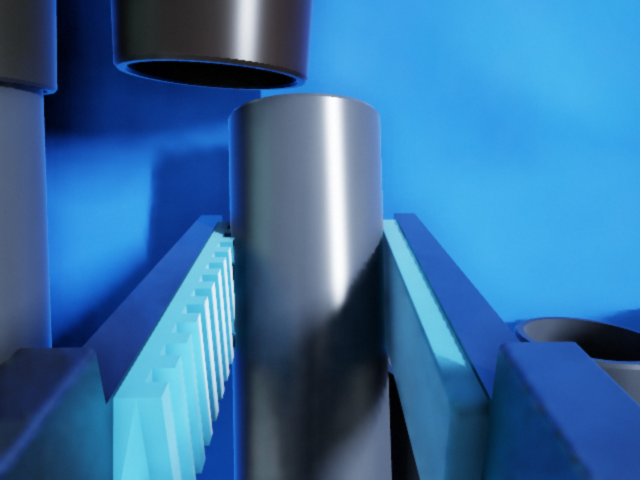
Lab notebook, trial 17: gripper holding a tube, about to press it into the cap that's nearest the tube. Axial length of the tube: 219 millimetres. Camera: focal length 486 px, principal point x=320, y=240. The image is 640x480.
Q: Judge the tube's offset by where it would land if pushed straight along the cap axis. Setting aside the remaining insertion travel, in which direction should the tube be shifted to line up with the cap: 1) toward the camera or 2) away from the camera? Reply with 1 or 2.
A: 1

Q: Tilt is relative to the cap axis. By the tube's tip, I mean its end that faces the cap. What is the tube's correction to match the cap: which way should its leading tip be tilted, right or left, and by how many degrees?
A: Right, 3.0 degrees

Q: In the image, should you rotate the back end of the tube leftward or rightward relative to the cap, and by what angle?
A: Leftward, 3.0°

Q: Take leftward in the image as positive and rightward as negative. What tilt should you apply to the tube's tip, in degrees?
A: -3.0°

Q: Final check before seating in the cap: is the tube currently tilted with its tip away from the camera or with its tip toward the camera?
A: It is tilted with its tip 12.4° away from the camera.

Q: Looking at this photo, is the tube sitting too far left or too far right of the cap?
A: It's sitting too far right.

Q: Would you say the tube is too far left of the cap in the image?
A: No

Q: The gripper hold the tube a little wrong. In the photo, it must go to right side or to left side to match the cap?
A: Left side
